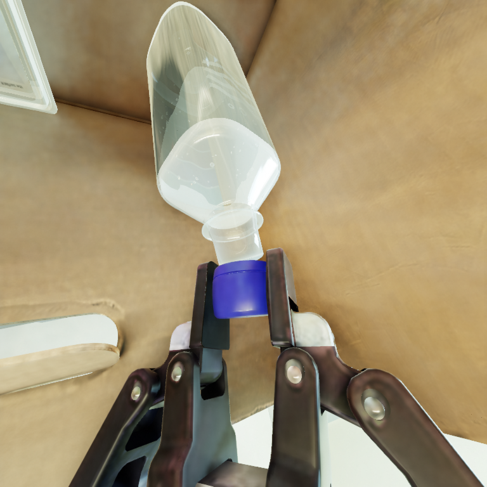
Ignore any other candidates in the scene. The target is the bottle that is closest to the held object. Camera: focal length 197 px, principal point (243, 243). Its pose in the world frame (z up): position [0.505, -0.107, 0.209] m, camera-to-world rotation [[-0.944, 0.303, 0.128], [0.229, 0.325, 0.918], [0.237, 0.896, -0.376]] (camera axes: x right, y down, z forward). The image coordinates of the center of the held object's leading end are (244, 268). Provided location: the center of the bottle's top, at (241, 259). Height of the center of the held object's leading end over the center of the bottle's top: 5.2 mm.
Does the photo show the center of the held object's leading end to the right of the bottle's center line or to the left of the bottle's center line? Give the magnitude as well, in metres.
Right, 0.0002 m
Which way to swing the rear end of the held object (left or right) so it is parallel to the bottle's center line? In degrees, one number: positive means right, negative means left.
10
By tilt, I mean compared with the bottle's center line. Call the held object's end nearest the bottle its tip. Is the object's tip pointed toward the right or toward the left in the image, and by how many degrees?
Toward the right, 10°
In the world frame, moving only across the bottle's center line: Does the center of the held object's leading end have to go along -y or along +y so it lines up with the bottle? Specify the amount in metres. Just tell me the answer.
+y, 0.0016 m
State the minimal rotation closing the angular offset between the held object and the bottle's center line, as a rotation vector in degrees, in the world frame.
[-1, -10, 0]
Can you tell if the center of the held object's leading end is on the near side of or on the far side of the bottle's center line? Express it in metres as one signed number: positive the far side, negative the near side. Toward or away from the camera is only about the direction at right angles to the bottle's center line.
-0.0017
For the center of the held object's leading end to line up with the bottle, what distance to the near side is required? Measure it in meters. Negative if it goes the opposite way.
-0.0017
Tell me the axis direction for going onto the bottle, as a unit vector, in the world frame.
[0.00, 0.00, -1.00]
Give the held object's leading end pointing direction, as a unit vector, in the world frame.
[-0.17, 0.03, -0.99]
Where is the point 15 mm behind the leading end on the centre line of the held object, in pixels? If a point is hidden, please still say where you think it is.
(246, 300)
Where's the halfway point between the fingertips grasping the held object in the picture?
(244, 262)
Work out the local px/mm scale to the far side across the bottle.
0.6
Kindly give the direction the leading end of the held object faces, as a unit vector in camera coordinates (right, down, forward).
[-0.07, -0.93, 0.37]
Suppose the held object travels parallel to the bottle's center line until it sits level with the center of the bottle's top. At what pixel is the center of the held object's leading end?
(241, 258)
